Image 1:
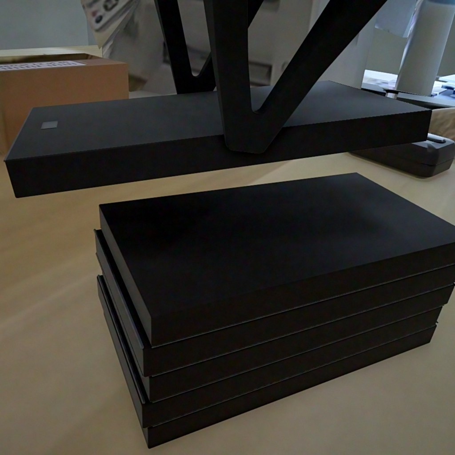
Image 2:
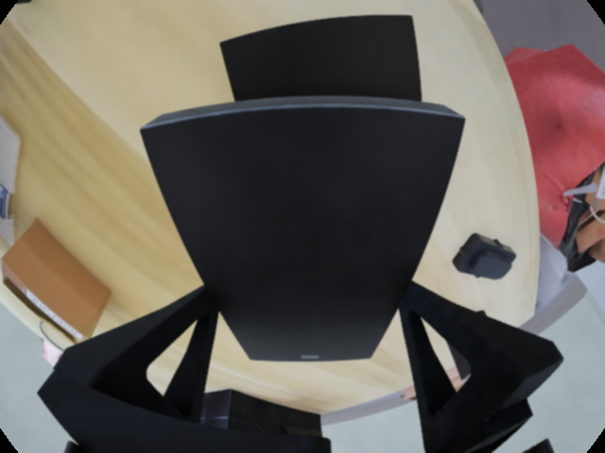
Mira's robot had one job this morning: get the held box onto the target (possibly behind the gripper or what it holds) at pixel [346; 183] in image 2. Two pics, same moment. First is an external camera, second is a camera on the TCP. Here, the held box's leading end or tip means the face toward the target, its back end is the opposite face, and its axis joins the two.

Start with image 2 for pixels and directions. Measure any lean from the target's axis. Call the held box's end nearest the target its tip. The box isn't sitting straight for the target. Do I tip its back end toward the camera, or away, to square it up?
Toward

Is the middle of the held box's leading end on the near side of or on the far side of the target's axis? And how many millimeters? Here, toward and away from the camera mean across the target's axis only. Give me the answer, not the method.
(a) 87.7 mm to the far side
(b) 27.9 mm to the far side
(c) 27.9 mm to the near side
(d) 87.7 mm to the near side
b

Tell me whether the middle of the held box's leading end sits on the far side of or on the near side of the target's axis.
far side

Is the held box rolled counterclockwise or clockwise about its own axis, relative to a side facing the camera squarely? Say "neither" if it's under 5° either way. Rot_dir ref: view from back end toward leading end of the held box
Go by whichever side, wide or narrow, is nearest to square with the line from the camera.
neither

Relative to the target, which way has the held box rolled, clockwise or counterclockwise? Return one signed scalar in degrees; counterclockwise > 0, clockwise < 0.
-9

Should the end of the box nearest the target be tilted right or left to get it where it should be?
left

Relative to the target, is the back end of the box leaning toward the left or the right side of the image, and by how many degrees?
Toward the left side, 4 degrees
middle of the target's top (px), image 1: (287, 220)
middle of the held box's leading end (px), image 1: (215, 137)
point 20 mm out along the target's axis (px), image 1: (294, 182)
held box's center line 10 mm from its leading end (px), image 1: (214, 115)
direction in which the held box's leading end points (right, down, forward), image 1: [0.04, 0.88, 0.47]
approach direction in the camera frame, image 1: [-0.08, 0.87, 0.48]
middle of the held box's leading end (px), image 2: (307, 280)
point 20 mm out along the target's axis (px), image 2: (354, 202)
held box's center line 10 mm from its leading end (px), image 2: (307, 298)
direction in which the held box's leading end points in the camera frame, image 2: [0.01, -0.66, 0.76]
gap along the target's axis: 35.0 mm
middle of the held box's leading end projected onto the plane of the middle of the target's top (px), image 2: (304, 235)
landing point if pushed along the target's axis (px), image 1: (211, 204)

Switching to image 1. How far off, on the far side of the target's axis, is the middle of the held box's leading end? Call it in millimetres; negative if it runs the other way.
8.6

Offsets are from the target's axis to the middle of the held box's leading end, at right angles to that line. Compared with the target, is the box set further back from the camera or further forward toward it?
Further back

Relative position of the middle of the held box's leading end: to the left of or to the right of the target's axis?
left

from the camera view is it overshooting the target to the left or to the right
to the left
